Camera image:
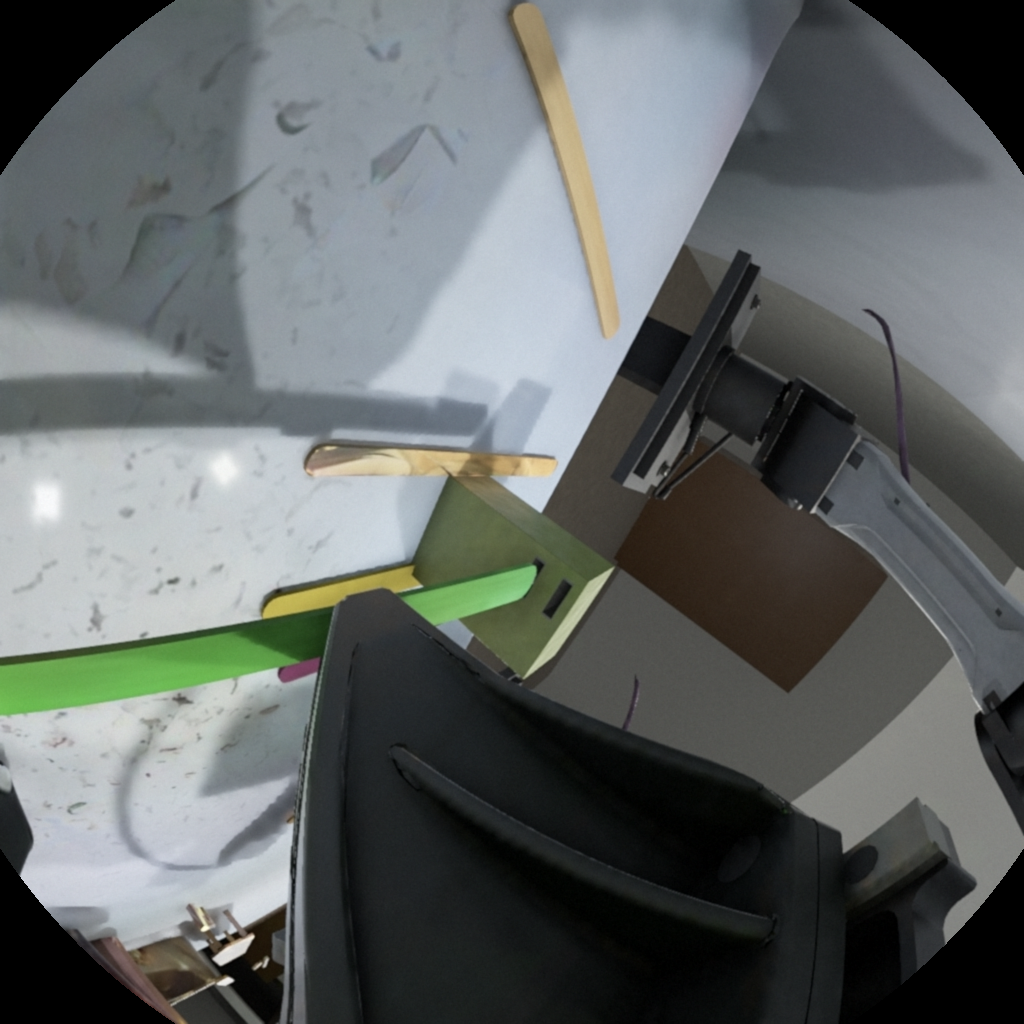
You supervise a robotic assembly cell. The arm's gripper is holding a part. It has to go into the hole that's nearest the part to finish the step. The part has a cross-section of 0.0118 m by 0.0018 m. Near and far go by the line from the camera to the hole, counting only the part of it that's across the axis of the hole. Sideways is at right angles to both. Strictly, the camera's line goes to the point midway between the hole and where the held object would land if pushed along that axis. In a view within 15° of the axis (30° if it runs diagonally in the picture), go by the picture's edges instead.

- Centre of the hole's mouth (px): (530, 578)
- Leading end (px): (531, 579)
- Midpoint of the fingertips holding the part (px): (320, 632)
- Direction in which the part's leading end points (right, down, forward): [0.57, -0.02, 0.82]
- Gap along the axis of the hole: 4 mm
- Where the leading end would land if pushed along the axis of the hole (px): (538, 576)
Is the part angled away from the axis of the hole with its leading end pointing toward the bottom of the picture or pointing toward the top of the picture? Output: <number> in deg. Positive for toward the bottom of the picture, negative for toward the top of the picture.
4
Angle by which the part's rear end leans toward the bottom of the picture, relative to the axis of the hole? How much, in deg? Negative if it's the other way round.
-4
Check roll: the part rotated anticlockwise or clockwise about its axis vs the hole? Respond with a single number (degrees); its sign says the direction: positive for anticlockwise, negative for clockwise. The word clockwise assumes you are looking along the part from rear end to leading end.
7
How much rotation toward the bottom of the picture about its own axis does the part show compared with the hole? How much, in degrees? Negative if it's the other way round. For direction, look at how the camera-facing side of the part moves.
-7
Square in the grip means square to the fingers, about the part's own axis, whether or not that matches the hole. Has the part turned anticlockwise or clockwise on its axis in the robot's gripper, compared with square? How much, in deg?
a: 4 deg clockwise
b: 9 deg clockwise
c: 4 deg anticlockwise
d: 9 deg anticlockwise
d
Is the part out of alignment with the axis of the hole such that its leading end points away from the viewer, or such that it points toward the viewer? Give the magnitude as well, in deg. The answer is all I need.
2 deg toward
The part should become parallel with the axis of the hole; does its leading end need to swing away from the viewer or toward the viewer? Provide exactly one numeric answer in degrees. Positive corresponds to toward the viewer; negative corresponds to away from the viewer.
-2
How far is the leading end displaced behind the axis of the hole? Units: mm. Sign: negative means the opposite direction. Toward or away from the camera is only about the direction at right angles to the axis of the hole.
-3
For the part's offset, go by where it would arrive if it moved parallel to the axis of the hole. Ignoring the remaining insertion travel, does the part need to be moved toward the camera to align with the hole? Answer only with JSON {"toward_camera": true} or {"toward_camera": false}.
{"toward_camera": false}
